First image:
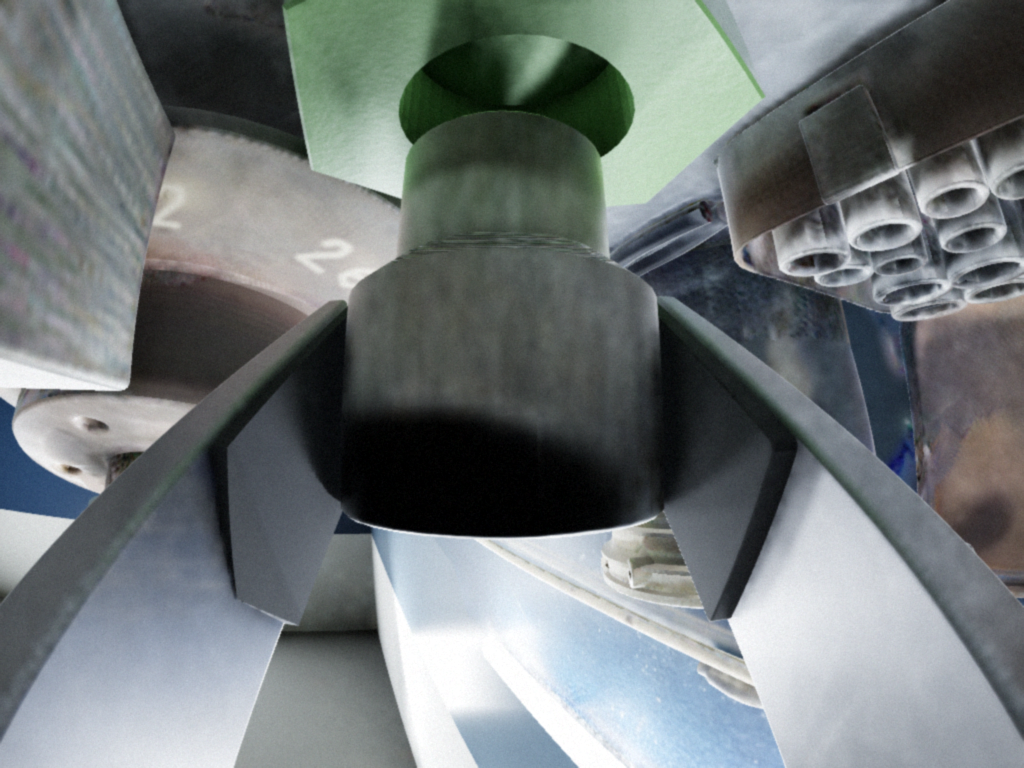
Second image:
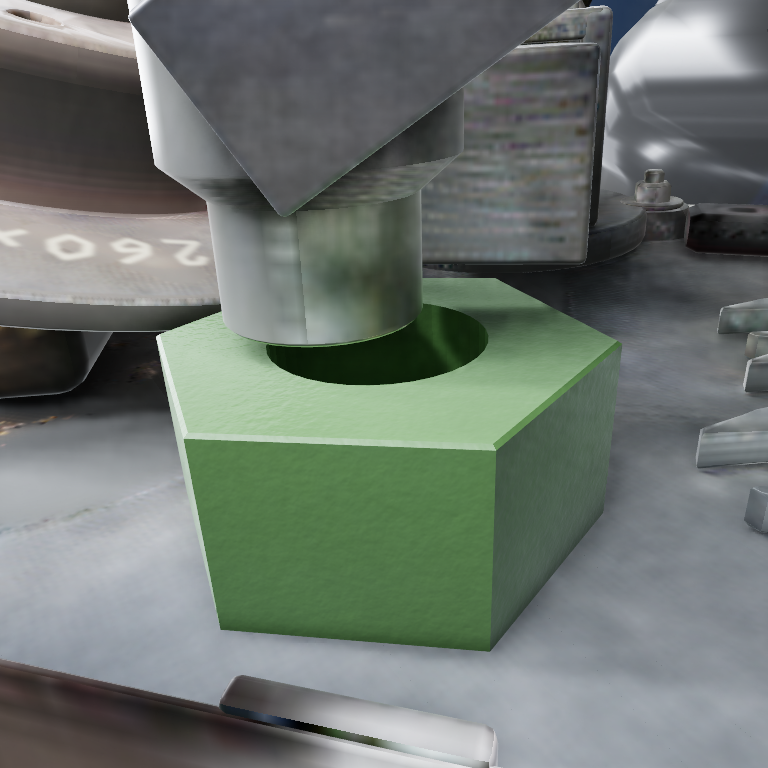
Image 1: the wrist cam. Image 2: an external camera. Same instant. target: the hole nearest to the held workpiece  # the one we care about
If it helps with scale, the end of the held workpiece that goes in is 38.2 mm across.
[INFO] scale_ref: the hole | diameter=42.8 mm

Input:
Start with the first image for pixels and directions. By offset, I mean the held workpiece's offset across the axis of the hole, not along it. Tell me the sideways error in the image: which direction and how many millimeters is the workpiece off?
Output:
Left, 2.8 mm

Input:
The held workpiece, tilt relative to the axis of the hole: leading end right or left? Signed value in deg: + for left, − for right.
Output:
-1

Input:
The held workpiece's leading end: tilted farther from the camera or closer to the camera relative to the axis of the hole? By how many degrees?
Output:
0°

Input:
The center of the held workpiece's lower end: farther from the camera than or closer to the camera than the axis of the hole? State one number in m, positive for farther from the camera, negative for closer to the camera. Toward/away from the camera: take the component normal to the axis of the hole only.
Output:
0.0098

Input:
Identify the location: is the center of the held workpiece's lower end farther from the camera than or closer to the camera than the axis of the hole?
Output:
farther

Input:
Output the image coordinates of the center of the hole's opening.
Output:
(517, 119)

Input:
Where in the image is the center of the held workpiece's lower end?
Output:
(503, 169)

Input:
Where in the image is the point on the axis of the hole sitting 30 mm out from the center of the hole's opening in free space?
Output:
(521, 267)

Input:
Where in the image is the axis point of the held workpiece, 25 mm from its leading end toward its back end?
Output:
(502, 287)

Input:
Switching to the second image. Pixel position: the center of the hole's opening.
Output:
(377, 337)

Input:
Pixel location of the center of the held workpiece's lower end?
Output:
(324, 312)

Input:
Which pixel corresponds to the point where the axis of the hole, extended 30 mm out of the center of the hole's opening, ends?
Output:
(368, 178)

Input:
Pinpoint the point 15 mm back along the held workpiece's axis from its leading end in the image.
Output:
(318, 235)

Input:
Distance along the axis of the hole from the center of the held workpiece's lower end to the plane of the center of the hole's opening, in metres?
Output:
0.0049 m

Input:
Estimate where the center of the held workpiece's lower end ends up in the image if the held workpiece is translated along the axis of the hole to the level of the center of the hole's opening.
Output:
(326, 336)

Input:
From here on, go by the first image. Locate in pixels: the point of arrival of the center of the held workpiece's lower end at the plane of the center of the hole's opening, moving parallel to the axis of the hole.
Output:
(503, 149)

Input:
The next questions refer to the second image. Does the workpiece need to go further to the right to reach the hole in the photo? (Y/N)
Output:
Y
